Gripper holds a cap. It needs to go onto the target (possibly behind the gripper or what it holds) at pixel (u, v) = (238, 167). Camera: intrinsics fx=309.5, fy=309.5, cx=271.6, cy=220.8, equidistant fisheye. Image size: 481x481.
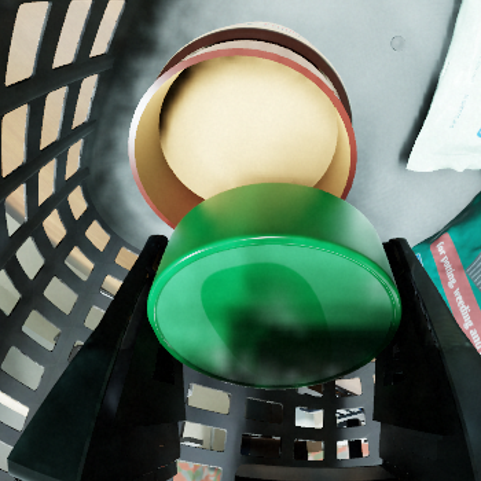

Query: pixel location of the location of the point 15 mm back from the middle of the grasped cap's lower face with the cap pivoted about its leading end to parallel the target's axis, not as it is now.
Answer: (274,323)

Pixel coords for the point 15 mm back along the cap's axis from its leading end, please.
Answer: (274,321)

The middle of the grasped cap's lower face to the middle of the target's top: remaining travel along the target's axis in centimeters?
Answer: 0.69 cm

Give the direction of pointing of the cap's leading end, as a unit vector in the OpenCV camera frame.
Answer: [0.02, -0.57, 0.82]

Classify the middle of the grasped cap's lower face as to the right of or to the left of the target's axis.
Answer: right

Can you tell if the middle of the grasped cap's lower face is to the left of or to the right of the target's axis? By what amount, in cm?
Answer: 1.24 cm right

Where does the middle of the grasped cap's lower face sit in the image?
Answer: (274,281)

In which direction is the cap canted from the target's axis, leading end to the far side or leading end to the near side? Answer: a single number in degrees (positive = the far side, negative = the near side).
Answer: 4

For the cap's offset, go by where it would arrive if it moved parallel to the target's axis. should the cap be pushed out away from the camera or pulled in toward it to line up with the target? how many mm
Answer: pulled in toward the camera, 33.8 mm

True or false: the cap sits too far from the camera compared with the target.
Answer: True
